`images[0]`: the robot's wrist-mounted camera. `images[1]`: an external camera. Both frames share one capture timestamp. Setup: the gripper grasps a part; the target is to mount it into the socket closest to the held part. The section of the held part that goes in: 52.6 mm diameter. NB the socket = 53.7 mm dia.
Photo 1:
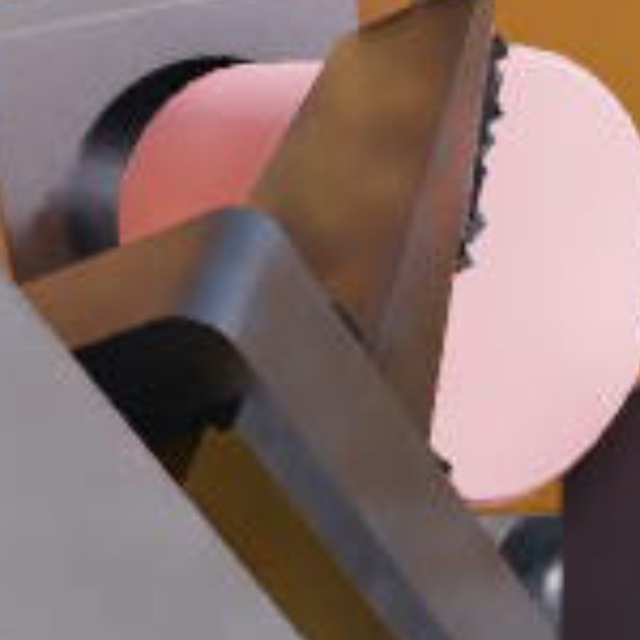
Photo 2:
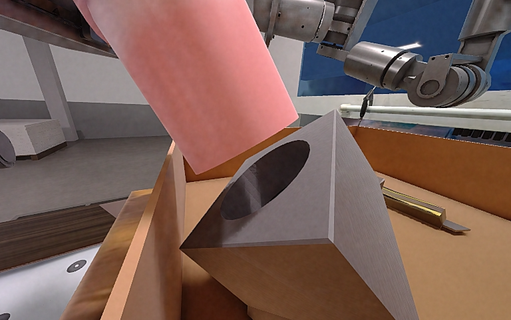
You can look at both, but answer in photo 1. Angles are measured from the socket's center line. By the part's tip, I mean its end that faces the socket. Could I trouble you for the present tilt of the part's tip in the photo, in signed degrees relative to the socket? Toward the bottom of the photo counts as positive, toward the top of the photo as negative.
+10.6°
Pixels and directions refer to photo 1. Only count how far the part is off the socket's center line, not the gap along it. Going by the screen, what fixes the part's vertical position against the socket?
Bring it lower
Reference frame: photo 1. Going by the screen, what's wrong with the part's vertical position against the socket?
It's high
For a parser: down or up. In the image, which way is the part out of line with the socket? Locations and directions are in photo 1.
up
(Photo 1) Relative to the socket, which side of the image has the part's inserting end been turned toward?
Left
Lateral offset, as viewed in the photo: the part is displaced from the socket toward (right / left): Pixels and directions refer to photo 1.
Right
